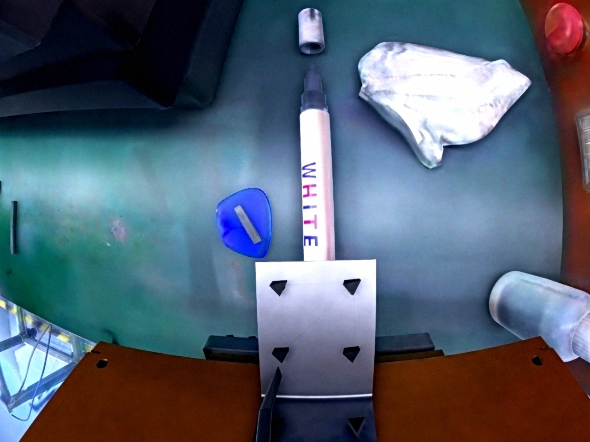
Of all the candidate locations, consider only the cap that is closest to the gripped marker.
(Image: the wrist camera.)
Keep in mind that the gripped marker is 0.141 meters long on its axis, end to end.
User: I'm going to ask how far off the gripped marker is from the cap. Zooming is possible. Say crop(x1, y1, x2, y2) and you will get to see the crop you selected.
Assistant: crop(250, 10, 350, 110)
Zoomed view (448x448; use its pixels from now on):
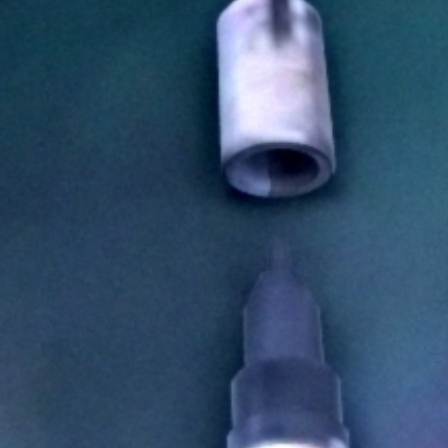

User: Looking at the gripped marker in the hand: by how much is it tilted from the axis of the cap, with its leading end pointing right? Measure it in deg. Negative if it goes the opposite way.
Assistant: 0

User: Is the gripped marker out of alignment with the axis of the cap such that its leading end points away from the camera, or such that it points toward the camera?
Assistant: away

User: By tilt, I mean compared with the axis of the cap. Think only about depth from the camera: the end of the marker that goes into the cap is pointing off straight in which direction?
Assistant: Away from the camera

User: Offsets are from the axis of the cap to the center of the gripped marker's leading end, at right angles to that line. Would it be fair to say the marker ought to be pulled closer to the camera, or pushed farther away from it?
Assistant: pushed

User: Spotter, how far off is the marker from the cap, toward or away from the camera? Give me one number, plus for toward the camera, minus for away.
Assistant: +1.9 mm

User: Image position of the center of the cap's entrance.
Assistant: (278, 170)

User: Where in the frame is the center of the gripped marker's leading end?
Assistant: (277, 236)

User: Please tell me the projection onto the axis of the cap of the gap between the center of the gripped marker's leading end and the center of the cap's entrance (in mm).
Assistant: 11.9 mm
